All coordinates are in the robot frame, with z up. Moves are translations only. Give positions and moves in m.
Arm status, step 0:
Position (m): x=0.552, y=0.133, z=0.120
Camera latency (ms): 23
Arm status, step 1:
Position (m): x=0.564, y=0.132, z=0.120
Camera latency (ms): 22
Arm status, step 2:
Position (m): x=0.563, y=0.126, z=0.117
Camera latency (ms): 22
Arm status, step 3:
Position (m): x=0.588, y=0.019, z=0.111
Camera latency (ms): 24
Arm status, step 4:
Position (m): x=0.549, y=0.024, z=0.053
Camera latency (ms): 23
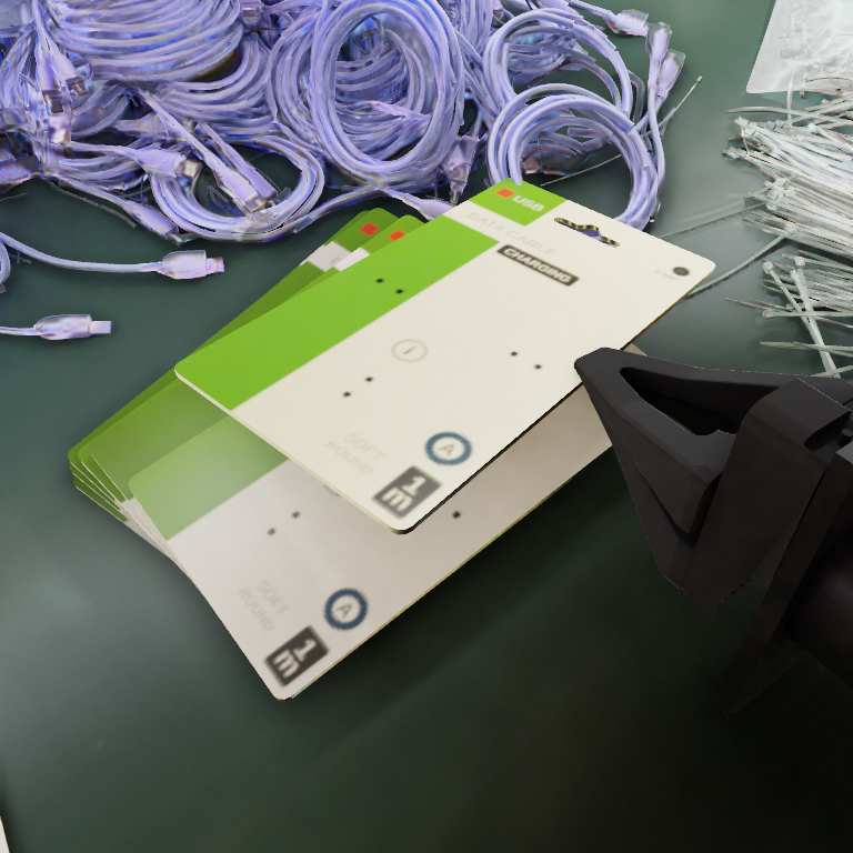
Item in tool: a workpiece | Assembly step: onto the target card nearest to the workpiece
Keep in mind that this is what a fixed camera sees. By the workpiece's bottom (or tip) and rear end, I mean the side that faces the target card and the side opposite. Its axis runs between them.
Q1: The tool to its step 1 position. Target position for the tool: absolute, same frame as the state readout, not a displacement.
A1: x=0.564, y=0.132, z=0.120
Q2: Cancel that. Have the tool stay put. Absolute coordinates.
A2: x=0.549, y=0.024, z=0.053
